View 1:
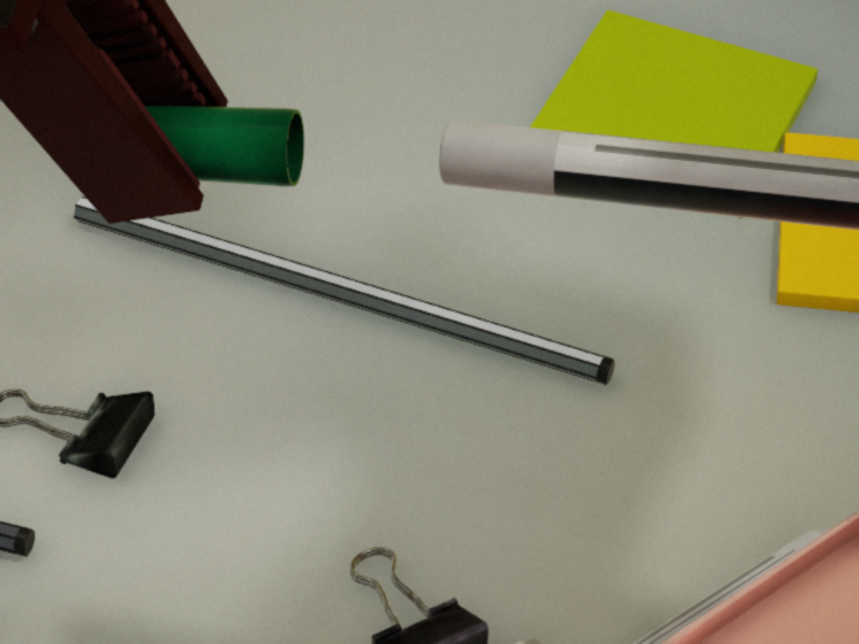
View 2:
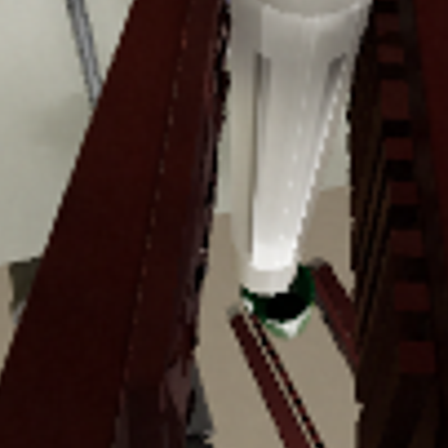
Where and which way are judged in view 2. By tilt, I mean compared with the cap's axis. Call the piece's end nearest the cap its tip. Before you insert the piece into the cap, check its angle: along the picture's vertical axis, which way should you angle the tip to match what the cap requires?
Up
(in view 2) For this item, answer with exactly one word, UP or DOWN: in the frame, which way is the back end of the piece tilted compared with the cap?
UP
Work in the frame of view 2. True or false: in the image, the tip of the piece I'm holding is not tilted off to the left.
False
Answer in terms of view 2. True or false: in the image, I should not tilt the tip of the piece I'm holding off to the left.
True
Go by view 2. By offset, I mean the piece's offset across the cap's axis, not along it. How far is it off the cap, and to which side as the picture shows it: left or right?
2.4 mm to the left
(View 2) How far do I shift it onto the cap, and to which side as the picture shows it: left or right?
2.4 mm to the right
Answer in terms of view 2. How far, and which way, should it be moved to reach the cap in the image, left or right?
2.4 mm right
